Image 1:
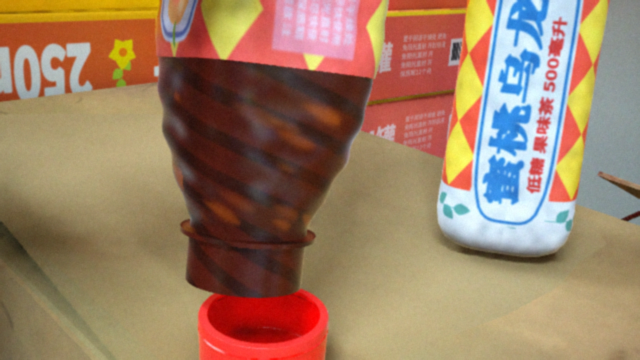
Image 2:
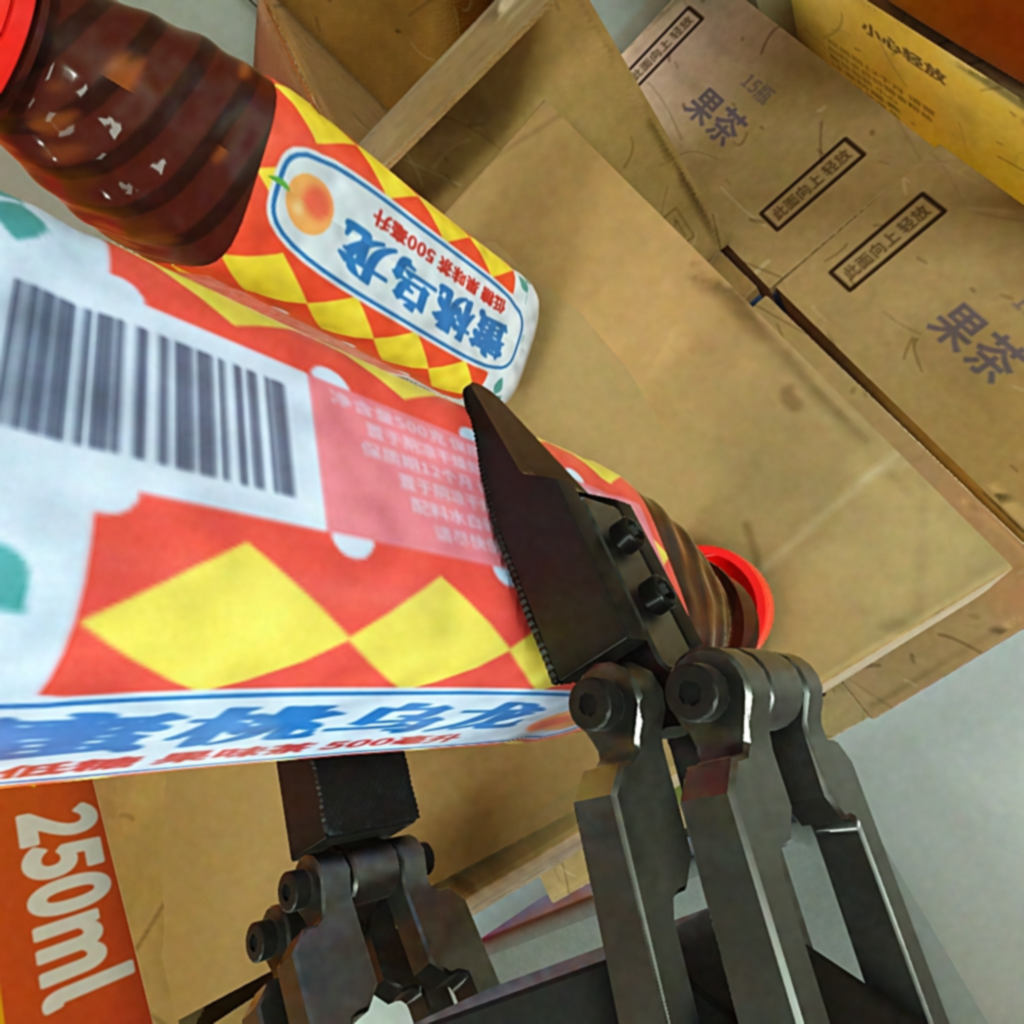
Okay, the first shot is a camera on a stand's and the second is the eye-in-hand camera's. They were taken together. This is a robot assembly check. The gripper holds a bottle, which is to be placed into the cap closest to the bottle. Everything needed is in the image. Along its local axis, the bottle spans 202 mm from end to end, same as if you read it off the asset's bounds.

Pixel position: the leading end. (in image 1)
(243, 280)
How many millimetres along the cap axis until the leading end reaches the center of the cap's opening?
13 mm
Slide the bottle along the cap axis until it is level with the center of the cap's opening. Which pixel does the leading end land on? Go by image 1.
(242, 320)
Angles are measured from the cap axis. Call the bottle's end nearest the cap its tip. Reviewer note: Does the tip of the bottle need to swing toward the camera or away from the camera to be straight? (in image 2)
The tip needs to swing 12.8° away from the camera.
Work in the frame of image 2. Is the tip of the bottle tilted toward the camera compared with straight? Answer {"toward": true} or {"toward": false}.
{"toward": true}
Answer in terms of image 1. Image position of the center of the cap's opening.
(263, 312)
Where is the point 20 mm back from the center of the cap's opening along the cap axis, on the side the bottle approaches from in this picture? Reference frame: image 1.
(266, 253)
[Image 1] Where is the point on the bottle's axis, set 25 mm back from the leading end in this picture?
(251, 196)
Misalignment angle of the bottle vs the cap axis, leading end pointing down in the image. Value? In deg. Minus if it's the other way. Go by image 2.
3.5
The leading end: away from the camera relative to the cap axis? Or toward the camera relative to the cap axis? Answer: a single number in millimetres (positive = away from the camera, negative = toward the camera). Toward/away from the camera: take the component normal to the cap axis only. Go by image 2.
-5
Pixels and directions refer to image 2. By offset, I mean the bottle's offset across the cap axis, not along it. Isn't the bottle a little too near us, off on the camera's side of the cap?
Yes
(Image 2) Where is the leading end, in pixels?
(704, 627)
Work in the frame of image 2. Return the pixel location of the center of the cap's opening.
(701, 606)
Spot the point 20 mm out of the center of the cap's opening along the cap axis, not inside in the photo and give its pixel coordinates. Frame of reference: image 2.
(682, 604)
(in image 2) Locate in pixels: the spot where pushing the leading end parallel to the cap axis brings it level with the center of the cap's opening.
(716, 627)
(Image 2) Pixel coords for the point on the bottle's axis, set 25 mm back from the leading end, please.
(660, 619)
